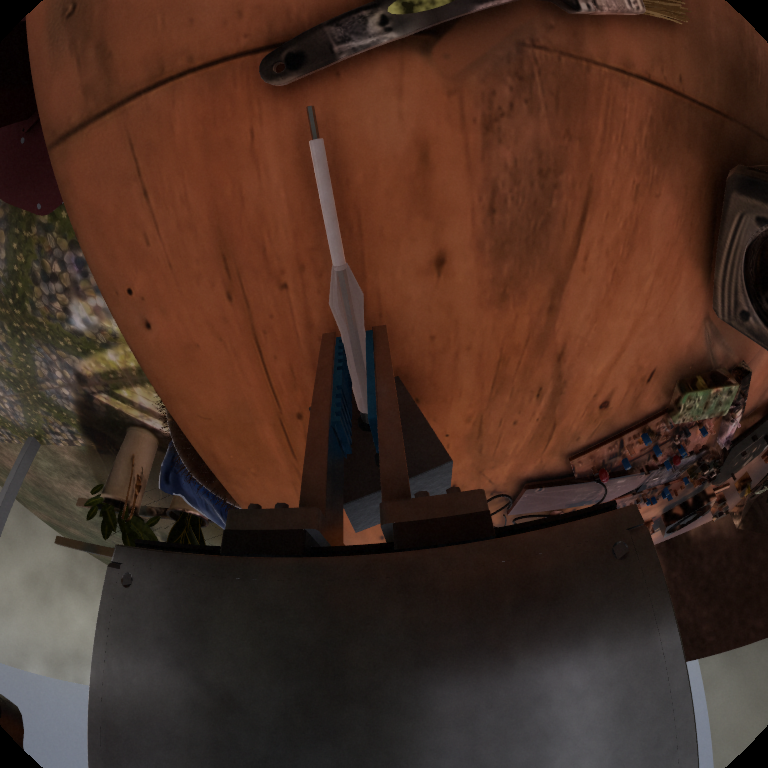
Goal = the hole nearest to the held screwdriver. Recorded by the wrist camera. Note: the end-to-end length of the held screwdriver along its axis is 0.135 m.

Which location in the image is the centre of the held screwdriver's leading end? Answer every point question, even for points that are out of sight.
(370, 417)
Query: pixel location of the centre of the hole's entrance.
(370, 421)
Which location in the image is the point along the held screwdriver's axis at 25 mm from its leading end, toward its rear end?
(362, 376)
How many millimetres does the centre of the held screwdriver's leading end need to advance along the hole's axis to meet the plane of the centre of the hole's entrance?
2.8 mm
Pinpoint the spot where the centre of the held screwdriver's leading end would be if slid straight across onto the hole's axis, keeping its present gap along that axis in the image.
(369, 417)
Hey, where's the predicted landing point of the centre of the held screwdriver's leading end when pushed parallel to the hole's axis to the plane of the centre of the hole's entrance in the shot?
(371, 421)
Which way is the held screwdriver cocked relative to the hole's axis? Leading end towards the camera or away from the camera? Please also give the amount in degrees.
6.1° towards
